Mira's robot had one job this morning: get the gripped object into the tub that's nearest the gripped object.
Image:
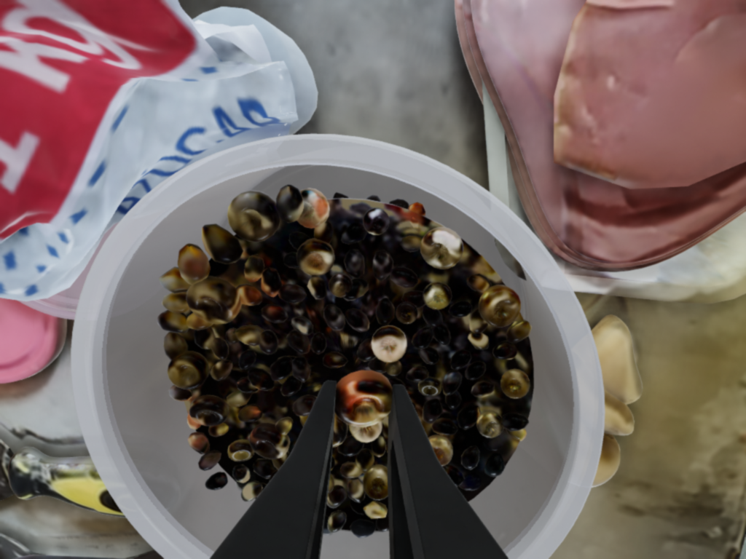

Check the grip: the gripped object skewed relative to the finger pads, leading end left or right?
Left
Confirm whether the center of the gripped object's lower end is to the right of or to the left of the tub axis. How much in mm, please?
Right, 8.3 mm
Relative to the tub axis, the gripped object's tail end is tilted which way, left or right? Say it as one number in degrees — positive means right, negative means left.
20
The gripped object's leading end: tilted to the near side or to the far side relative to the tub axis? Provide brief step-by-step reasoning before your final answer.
Leading end at (361, 388)
10 mm back along its center line: (365, 414)
If it were straight, that would be at (356, 405)
The difference has a component of 6.9 px to the far side
At about 3.2 px/mm, that's 6.9 / 3.2 = 2.2 mm
Its tail end leans asin(2.2 / 10) = 13° that way, so its leading end points to the near side
Final answer: Near side
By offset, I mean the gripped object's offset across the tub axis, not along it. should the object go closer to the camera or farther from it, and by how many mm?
farther from the camera, 31.1 mm
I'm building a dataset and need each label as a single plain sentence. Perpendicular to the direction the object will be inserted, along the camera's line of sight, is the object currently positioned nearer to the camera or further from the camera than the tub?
It is positioned nearer to the camera.
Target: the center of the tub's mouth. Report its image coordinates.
(322, 419)
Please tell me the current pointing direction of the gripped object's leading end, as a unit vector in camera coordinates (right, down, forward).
[-0.13, -0.55, 0.83]
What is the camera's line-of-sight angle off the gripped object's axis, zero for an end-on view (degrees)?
46°
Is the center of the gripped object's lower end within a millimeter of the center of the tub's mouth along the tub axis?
No
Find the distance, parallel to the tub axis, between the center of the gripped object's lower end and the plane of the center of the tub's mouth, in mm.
26.1 mm
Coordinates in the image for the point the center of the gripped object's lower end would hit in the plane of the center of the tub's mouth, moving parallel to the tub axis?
(372, 354)
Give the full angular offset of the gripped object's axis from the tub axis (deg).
24°
